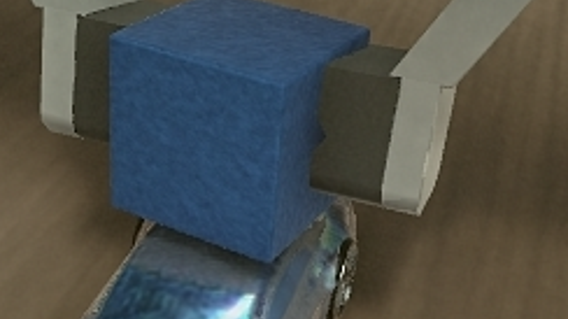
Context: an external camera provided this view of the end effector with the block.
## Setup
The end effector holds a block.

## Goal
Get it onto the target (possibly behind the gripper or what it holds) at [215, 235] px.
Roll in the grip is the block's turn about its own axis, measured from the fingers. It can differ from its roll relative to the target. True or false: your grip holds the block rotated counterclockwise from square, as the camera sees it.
False
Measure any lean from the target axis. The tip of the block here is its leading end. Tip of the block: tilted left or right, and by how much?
Left by 2.0°
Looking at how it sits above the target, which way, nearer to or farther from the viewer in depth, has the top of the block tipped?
Away from the viewer
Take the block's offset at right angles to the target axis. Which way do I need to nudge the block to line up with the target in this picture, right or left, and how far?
Left, 2.7 mm
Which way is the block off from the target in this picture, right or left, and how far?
Right, 2.7 mm
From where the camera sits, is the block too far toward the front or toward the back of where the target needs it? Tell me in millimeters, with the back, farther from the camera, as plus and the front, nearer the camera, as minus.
+6.3 mm
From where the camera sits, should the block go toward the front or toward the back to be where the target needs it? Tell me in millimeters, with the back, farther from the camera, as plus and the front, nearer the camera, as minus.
-6.3 mm
